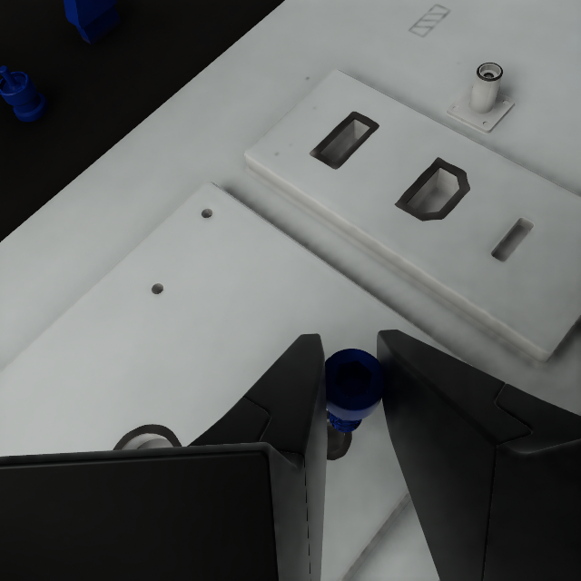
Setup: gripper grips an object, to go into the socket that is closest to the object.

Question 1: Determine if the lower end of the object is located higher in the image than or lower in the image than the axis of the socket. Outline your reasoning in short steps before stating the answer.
Bottom at (345, 415), socket at (327, 435)
Gap along the axis ≈ 13.5 mm
Pushed straight in, it lands at (346, 427)
Its miss has a component of 7.3 px toward the top of the picture
Scale that way ≈ 3.85 px/mm
Offset = 7.3 / 3.85 = 1.9 mm
Final answer: Higher
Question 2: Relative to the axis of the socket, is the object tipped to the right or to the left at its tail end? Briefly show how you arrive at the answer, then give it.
Bottom at (345, 415)
20 mm back along its center line: (350, 390)
If it were straight, that would be at (341, 393)
The difference has a component of 8.6 px to the right
At about 4.82 px/mm, that's 8.6 / 4.82 = 1.8 mm
Its tail end leans asin(1.8 / 20) = 5° that way, so its bottom points to the left
Final answer: Right
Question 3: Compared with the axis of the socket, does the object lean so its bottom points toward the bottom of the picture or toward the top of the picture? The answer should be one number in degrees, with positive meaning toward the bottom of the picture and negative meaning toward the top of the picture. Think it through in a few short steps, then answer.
Bottom at (345, 415)
20 mm back along its center line: (350, 390)
If it were straight, that would be at (341, 393)
The difference has a component of 1.9 px toward the top of the picture
At about 4.71 px/mm, that's 1.9 / 4.71 = 0.4 mm
Its tail end leans asin(0.4 / 20) = 1° that way, so its bottom points toward the bottom of the picture
Final answer: 1
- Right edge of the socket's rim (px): (344, 434)
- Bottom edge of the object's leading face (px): (345, 432)
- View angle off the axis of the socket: 12 degrees
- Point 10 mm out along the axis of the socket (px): (325, 426)
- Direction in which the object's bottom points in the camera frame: [0.04, 0.46, 0.89]
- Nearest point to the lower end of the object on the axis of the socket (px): (324, 423)
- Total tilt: 5 degrees
